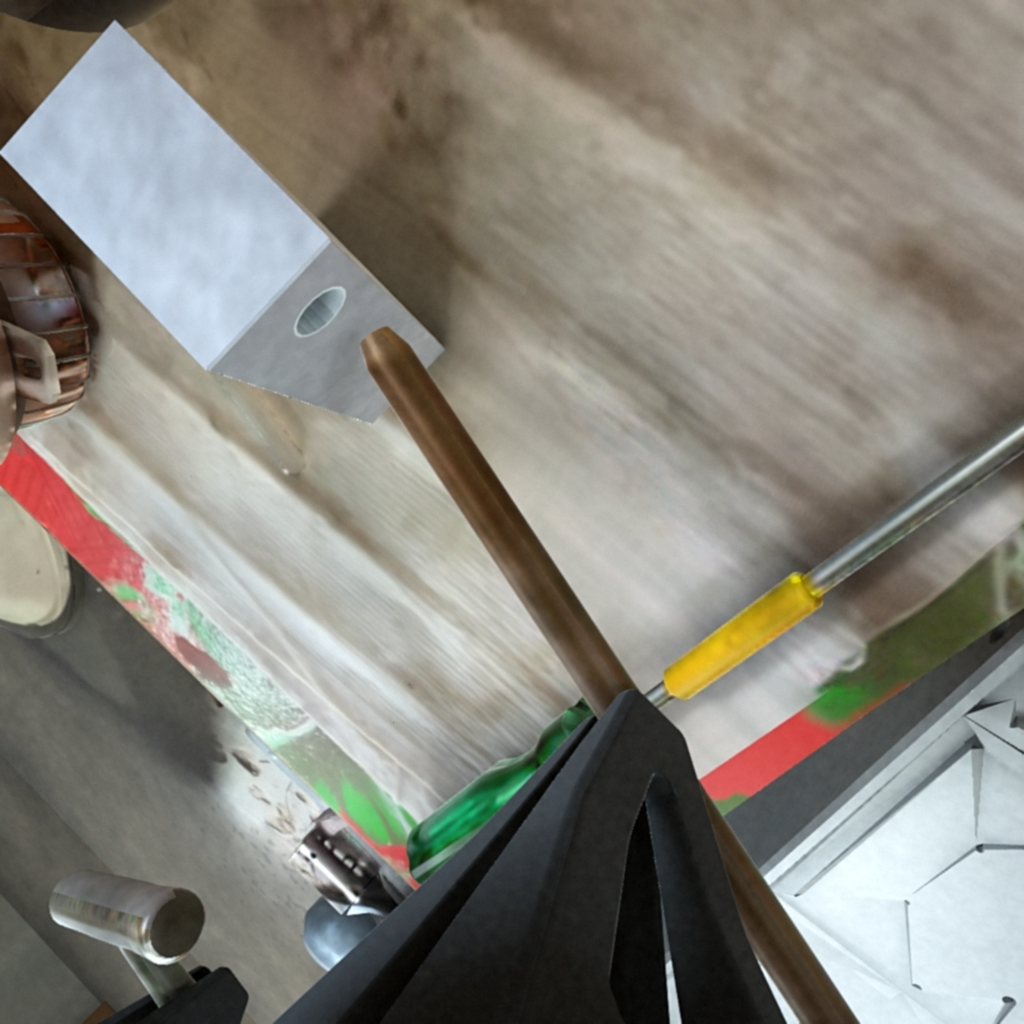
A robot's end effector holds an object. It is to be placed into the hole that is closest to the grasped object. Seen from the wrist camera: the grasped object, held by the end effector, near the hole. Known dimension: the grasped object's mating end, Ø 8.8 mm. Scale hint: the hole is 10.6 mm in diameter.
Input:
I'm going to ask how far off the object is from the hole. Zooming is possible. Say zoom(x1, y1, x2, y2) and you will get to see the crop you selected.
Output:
zoom(160, 180, 500, 520)
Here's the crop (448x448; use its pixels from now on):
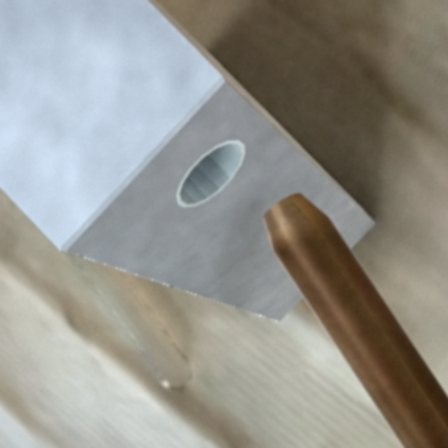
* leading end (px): x=282, y=206
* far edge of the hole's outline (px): x=223, y=185
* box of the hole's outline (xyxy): [180, 143, 241, 204]
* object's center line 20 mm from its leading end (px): x=365, y=330
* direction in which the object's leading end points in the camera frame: [-0.55, -0.83, 0.00]
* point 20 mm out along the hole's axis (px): x=314, y=280
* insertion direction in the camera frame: [-0.70, -0.72, 0.07]
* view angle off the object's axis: 74 degrees
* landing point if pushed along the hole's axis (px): x=235, y=158

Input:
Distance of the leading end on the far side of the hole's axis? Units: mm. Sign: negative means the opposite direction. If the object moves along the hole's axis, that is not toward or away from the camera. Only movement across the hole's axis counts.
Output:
1.8

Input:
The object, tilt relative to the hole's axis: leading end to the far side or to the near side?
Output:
near side

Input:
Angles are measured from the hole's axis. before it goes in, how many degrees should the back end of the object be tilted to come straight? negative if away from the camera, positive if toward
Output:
+4°

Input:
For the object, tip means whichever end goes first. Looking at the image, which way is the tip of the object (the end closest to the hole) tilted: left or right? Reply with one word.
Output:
right

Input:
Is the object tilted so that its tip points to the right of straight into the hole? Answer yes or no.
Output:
yes

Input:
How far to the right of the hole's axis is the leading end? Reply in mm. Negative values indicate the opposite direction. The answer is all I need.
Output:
3.8

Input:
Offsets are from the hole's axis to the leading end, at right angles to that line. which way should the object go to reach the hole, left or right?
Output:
left
